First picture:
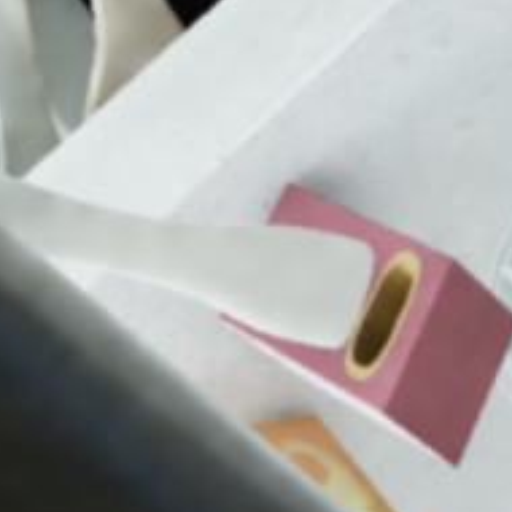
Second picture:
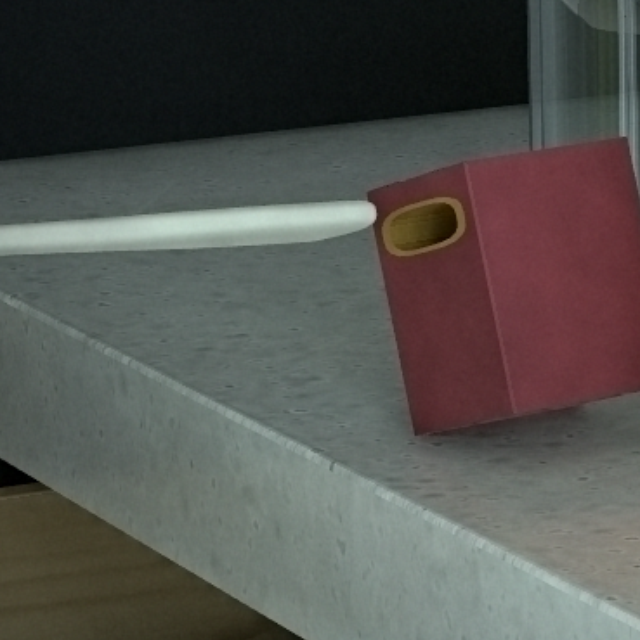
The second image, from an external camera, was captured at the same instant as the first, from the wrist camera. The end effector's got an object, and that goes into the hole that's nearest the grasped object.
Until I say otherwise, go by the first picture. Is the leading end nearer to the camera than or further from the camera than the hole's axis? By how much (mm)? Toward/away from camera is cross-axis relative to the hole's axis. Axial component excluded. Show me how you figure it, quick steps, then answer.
The first picture: leading end at [355, 295], hole at [383, 314]
The second picture: leading end at [343, 220], hole at [423, 226]
Let g be the gap along the axis, d the offset away from the first picture's camera, and s the offset downward in the first picture
s ≈ 0.7 mm
In the first picture it looks 6.4 mm out along the axis: 0.53 g + 0.85 d = 6.4
In the second picture it looks 14.6 mm out along the axis: 0.84 g + 0.06 d - 0.54 s = 14.6
Solving: g = 18.1 mm, d = -3.8 mm
=> Nearer, 3.8 mm
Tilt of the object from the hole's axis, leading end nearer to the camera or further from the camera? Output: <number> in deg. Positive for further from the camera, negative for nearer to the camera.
6
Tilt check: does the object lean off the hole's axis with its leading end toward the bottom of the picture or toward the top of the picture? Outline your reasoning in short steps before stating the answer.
Leading end at [355, 295]
50 mm back along its center line: [220, 266]
If it were straight, that would be at [237, 198]
The difference has a component of 62.8 px toward the bottom of the picture
At about 5.37 px/mm, that's 62.8 / 5.37 = 11.7 mm
Its rear end leans asin(11.7 / 50) = 14° that way, so its leading end points toward the top of the picture
=> Up
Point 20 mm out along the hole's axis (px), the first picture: [341, 280]
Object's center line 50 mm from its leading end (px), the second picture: [149, 232]
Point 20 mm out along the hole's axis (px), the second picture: [334, 241]
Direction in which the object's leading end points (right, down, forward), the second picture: [0.66, -0.04, 0.75]
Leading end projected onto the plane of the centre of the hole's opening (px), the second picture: [423, 208]
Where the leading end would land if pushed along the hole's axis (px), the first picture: [393, 326]
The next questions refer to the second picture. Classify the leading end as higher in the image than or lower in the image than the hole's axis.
Higher
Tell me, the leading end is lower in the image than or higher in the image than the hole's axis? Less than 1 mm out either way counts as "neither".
Higher
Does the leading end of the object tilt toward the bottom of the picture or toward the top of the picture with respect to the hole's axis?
Down
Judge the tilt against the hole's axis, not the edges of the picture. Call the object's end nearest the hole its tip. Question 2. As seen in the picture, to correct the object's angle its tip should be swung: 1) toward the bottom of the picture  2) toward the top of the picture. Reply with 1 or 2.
2
